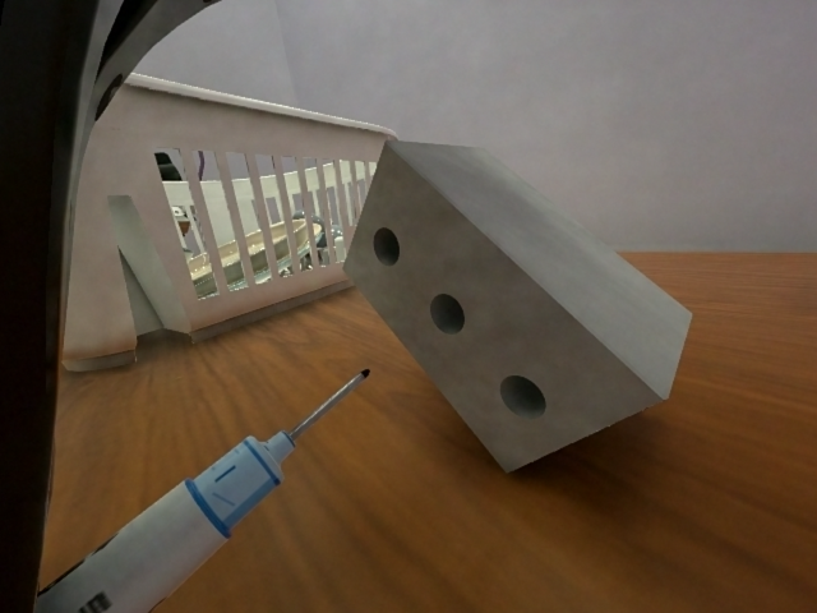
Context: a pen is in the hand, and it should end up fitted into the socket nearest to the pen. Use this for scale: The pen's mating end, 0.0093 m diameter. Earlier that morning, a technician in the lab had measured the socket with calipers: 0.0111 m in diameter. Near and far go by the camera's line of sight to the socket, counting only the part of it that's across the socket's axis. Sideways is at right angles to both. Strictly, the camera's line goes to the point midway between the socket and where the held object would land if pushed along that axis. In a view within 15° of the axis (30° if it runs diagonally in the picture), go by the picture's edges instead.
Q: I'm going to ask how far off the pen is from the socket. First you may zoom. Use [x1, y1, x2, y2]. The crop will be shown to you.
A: [150, 190, 550, 590]
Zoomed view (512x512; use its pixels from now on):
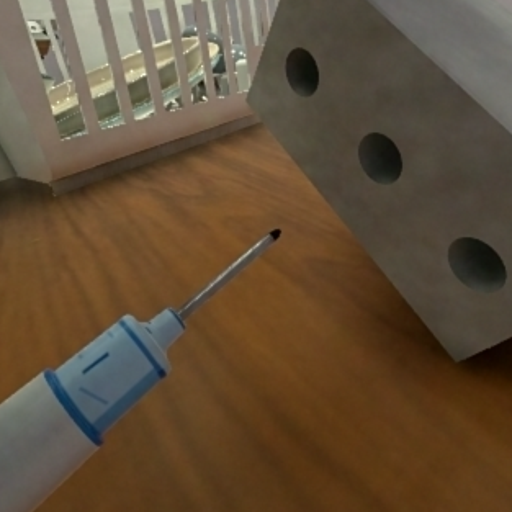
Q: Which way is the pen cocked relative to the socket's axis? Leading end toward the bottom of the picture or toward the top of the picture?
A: Up
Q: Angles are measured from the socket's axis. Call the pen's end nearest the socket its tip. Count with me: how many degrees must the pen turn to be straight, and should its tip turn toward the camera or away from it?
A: 6 degrees, away from the camera.
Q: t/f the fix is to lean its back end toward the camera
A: true
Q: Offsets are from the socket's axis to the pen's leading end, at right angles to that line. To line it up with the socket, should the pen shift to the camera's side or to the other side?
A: the camera's side
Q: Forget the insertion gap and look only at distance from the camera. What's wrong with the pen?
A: Too far from the camera.
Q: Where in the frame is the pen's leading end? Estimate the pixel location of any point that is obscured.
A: (279, 230)
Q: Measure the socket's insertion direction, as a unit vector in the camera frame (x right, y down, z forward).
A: [0.69, -0.29, 0.66]
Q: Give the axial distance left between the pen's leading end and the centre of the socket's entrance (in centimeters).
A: 2.65
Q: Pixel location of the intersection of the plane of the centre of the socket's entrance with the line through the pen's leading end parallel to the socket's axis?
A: (378, 176)
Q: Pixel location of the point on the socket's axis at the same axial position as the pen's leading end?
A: (278, 210)
